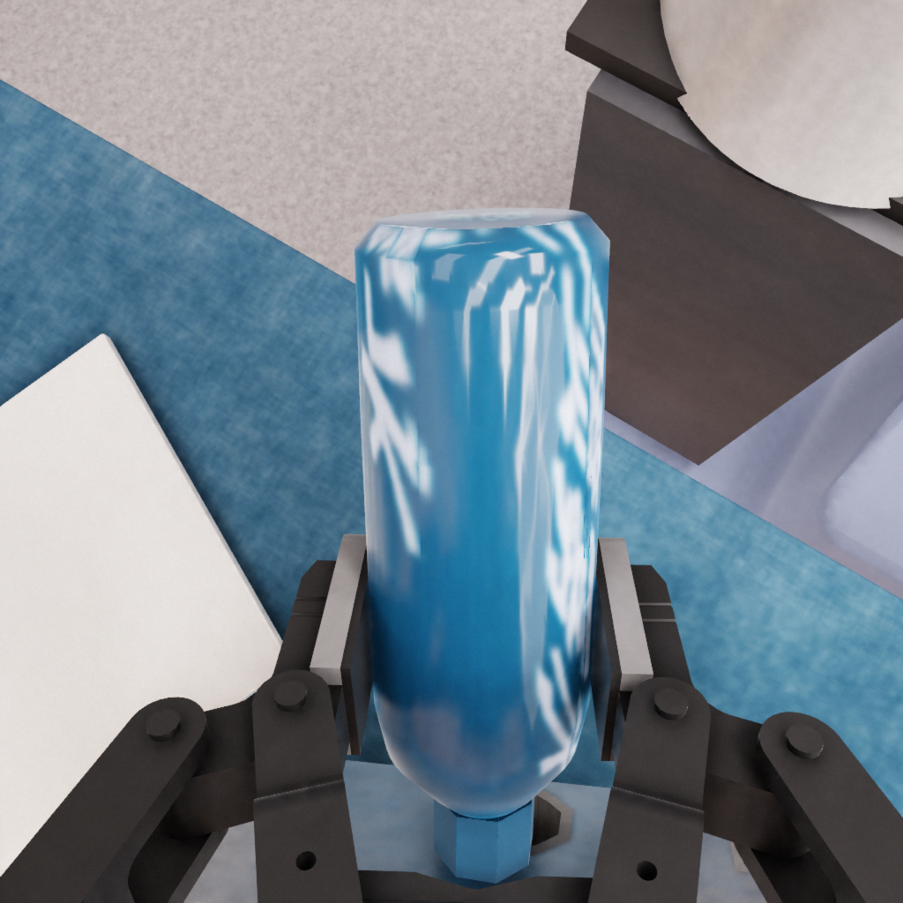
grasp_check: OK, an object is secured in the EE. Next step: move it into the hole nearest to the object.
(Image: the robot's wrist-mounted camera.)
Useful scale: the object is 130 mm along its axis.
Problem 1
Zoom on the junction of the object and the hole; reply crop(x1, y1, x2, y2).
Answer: crop(260, 423, 740, 903)
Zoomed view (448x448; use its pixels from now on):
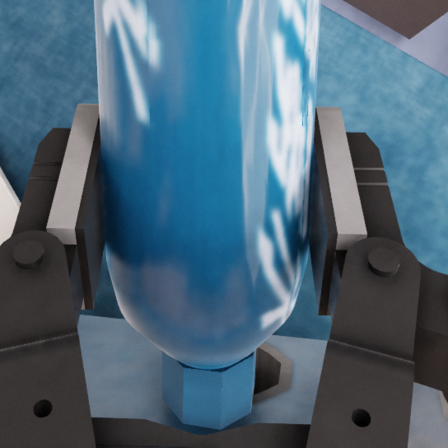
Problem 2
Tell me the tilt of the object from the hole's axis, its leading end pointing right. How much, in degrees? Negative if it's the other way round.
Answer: 0
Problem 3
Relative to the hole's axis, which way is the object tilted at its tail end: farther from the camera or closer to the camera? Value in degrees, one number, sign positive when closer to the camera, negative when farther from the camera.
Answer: +12
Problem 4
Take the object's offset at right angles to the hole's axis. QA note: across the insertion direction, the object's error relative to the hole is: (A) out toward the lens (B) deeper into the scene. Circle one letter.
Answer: A
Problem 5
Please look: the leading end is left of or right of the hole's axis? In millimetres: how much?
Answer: left, 6.3 mm
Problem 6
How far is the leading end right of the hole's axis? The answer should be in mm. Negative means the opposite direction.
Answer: -6.3
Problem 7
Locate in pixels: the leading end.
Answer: (209, 391)
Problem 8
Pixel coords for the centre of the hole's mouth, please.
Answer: (235, 368)
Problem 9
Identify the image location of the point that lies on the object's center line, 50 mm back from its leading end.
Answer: (209, 204)
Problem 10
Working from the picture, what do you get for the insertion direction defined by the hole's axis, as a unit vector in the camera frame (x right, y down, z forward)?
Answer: [0.00, 0.99, 0.14]
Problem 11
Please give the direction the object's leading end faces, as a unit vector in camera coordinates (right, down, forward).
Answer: [0.01, 0.94, 0.35]
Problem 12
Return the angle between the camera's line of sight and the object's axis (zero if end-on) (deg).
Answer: 45°
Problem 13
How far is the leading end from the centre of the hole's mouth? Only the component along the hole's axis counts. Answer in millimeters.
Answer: 3.4 mm
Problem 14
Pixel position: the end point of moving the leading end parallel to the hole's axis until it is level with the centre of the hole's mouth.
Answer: (208, 405)
